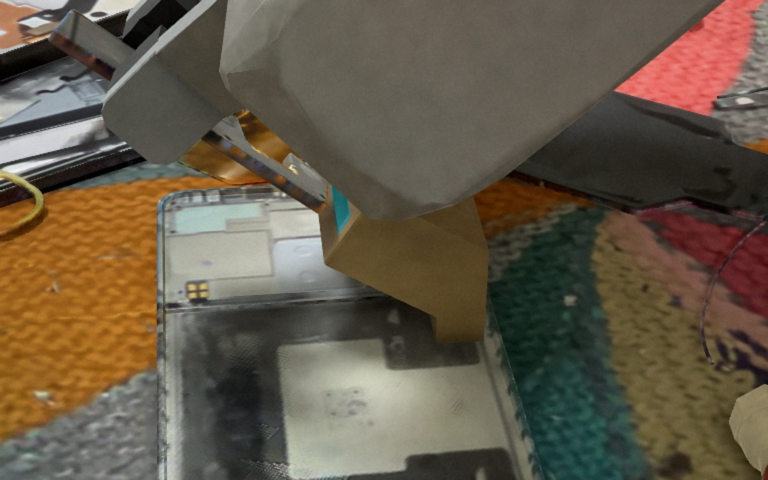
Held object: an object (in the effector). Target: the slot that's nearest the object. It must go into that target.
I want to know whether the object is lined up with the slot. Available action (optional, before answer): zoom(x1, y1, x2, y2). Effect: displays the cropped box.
zoom(170, 70, 430, 330)
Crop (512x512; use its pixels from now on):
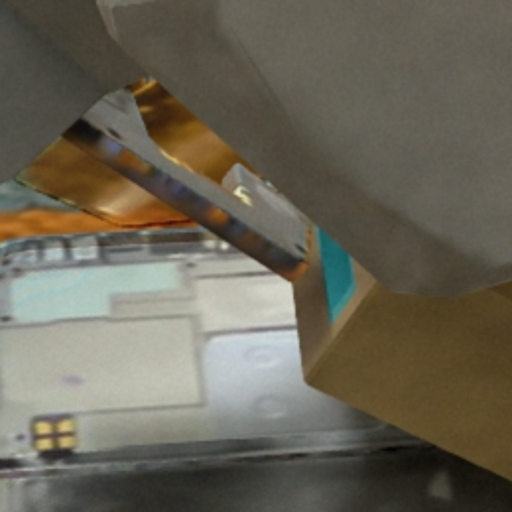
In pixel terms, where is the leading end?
(309, 253)
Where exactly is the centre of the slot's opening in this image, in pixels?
(334, 251)
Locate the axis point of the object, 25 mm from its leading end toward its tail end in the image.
(118, 128)
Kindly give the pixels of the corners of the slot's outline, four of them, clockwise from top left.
(338, 191), (352, 283), (330, 313), (317, 220)
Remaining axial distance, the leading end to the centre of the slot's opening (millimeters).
3.4 mm
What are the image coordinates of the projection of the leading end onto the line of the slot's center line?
(308, 238)
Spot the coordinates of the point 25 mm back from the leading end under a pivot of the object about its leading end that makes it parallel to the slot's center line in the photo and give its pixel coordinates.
(107, 154)
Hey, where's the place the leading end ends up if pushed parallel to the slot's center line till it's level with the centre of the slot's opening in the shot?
(336, 266)
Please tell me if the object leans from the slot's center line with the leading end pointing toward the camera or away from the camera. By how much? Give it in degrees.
Toward, 3 degrees
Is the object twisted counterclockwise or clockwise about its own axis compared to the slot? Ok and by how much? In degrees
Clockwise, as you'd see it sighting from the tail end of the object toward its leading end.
Counterclockwise, 7 degrees
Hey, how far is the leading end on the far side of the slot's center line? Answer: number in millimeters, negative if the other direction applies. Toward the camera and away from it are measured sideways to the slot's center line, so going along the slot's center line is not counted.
-2.6
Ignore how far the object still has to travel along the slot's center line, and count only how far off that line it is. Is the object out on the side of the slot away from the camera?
No
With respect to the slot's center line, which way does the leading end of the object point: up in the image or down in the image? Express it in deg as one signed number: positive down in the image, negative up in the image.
7
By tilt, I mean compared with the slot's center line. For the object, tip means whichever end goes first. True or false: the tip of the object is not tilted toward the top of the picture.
True
